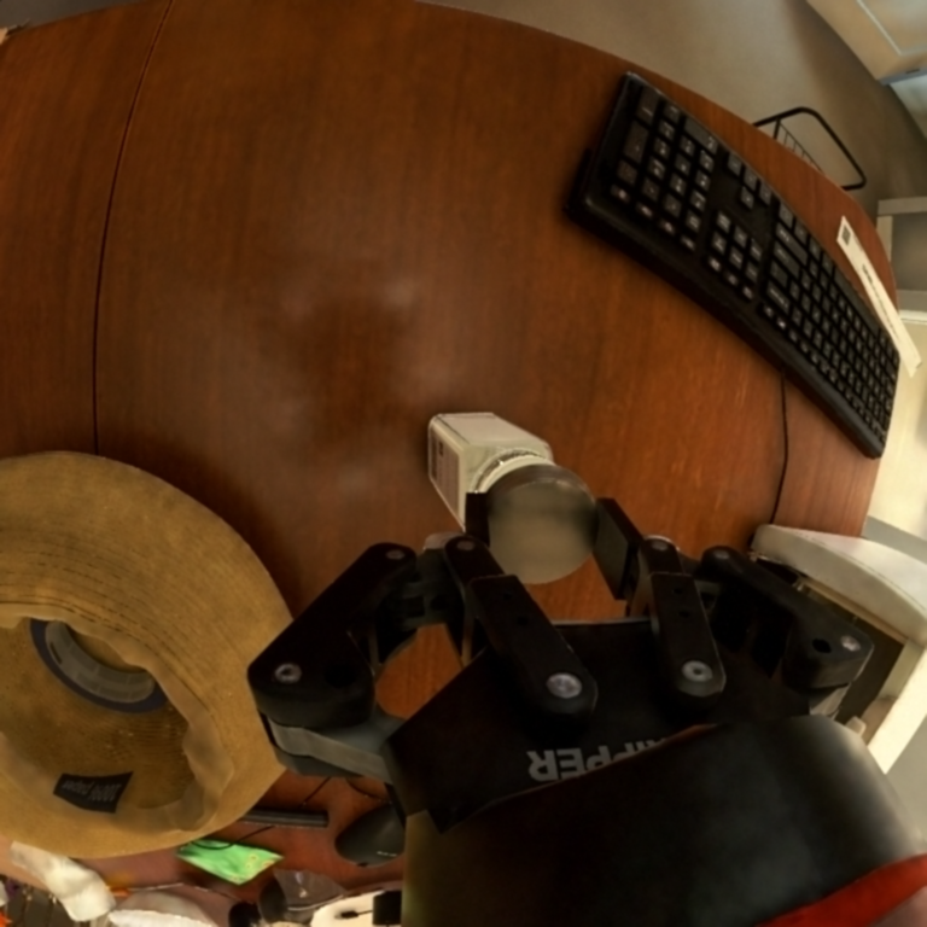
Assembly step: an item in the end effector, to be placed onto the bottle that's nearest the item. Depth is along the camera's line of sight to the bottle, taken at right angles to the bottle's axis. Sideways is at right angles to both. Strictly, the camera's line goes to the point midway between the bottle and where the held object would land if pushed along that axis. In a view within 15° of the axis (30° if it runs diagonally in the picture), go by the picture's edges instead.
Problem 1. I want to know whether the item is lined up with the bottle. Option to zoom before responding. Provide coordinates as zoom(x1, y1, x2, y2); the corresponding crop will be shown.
zoom(430, 410, 640, 620)
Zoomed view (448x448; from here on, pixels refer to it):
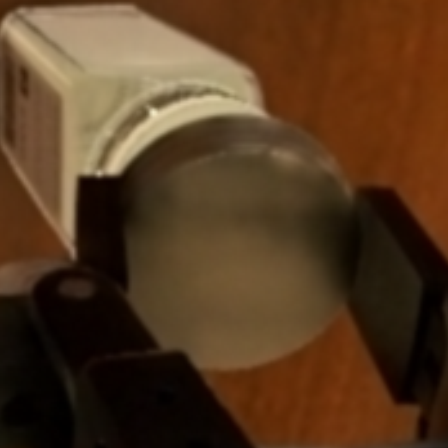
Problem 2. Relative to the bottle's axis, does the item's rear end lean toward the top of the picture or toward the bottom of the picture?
down
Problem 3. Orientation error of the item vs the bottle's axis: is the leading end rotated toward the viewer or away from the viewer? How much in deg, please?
5.7° away
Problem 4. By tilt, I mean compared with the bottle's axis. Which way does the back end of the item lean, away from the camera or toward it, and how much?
Toward the camera, 5.7 degrees.
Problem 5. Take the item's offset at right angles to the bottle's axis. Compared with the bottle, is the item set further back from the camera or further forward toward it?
Further forward
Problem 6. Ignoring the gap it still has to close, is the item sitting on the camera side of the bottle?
Yes
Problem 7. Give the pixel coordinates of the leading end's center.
(226, 231)
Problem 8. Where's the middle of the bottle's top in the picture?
(211, 206)
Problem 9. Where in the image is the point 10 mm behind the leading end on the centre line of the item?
(236, 260)
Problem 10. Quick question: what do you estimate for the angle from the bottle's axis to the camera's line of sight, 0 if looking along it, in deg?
30.2
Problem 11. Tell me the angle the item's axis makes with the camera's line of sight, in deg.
29.4
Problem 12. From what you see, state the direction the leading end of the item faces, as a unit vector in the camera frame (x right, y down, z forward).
[-0.01, -0.36, 0.93]
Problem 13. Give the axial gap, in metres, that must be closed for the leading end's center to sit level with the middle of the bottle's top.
0.0117 m
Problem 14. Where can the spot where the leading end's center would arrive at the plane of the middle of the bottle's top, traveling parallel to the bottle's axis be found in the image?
(202, 209)
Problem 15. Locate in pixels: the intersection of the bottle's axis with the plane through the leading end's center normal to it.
(235, 228)
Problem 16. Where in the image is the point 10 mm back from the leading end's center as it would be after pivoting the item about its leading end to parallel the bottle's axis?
(250, 253)
